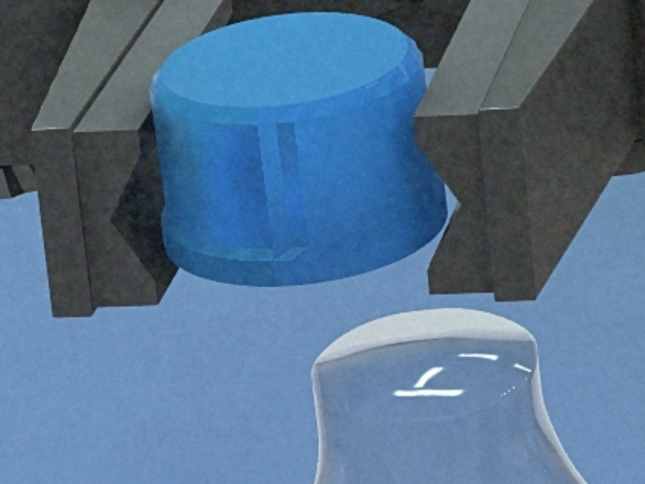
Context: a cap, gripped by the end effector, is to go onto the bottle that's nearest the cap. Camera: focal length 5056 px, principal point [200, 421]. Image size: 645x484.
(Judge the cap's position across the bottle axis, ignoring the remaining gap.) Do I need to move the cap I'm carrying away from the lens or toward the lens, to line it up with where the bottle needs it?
I need to move it toward the lens.

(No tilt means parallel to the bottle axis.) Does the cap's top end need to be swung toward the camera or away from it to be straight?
The top end needs to be swung toward the camera.

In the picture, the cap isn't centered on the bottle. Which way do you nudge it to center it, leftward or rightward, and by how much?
Rightward, 11.3 mm

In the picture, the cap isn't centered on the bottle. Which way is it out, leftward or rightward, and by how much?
Leftward, 11.3 mm
